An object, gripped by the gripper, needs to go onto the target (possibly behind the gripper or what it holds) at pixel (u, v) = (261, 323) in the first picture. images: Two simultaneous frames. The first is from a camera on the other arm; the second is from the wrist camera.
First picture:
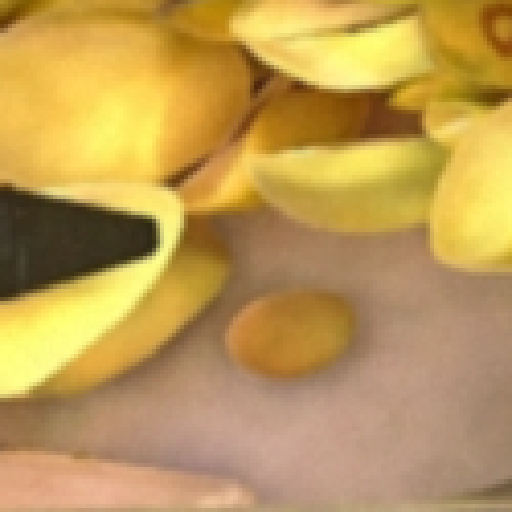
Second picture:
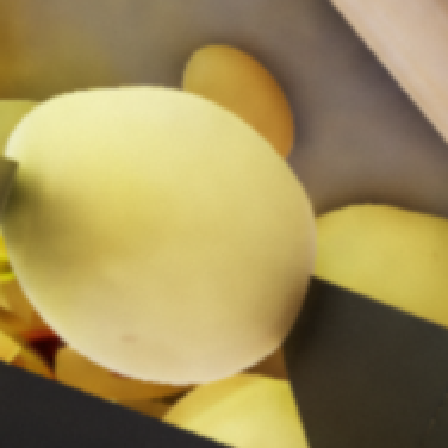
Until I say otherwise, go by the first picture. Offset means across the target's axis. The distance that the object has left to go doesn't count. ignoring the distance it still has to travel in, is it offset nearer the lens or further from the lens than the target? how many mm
nearer the lens, 7 mm

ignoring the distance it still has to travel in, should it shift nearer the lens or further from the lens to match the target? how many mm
further from the lens, 7 mm

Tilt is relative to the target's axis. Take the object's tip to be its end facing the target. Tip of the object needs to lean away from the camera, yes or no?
Yes

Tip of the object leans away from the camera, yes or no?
No

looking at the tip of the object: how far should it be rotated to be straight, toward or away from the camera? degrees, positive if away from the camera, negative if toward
+14.2°
